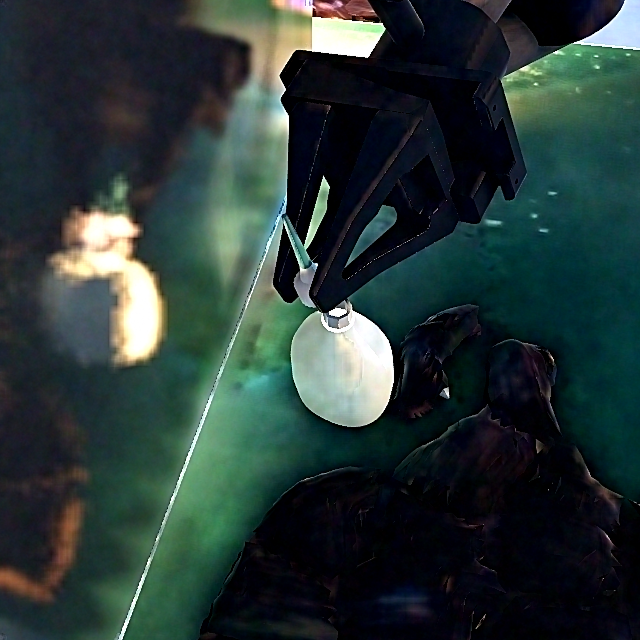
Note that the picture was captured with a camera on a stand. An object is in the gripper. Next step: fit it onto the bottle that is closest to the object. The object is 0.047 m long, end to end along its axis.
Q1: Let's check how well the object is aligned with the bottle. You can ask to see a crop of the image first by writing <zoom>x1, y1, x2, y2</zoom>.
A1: <zoom>270, 240, 410, 380</zoom>
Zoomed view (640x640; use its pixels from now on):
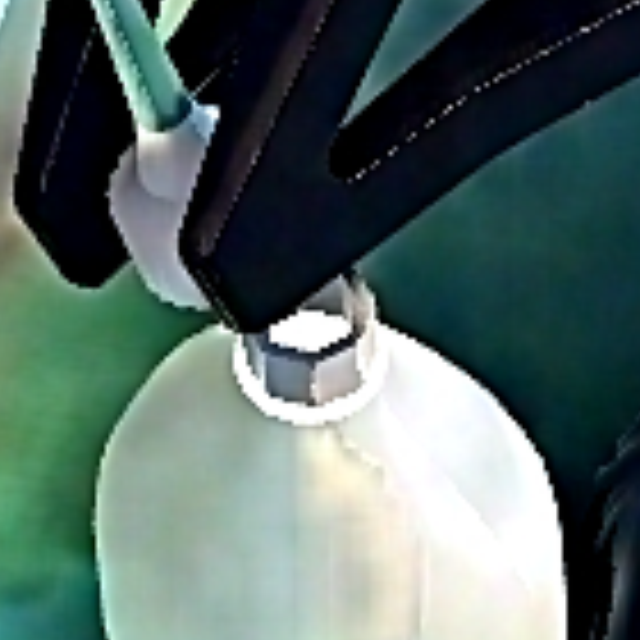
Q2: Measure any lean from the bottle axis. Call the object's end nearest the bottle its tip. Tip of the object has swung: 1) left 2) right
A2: 2
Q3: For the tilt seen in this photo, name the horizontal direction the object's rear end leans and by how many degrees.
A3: Left, 12°
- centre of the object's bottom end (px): (223, 242)
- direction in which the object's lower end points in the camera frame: [0.28, 0.61, 0.74]
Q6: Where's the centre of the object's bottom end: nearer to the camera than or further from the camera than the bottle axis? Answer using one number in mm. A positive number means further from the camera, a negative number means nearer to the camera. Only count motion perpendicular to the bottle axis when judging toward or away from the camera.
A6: 5.1
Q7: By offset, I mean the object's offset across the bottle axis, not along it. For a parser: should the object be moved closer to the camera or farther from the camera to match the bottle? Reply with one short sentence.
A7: It should be moved closer to the camera.
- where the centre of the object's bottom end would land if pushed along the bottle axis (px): (226, 269)
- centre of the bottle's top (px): (307, 307)
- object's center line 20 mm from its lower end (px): (158, 99)
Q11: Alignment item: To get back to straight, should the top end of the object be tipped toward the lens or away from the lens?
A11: The top end should be tipped 7° toward the lens.
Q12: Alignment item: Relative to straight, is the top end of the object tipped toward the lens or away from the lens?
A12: The top end is tipped 7° away from the lens.
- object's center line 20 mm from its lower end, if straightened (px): (208, 112)
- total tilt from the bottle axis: 14 degrees
